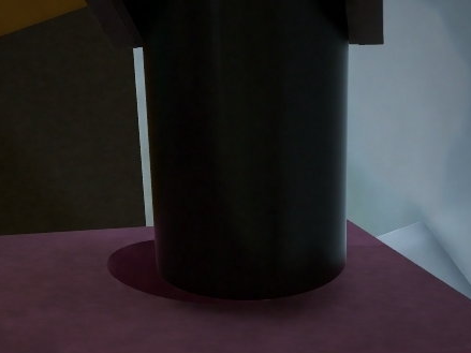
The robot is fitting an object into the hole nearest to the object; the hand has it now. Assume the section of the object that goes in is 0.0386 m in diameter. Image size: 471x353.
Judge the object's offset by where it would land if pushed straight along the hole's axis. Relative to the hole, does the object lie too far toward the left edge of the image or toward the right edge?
It lies too far toward the right edge.

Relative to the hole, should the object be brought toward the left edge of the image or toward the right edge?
It should be brought toward the left edge.

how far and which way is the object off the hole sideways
9.2 mm right

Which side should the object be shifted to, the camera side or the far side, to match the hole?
The far side, 5.2 mm.

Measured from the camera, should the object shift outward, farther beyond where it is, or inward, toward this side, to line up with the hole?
Outward

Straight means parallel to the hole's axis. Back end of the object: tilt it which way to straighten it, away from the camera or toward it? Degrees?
Away from the camera, 4°

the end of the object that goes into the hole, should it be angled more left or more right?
left
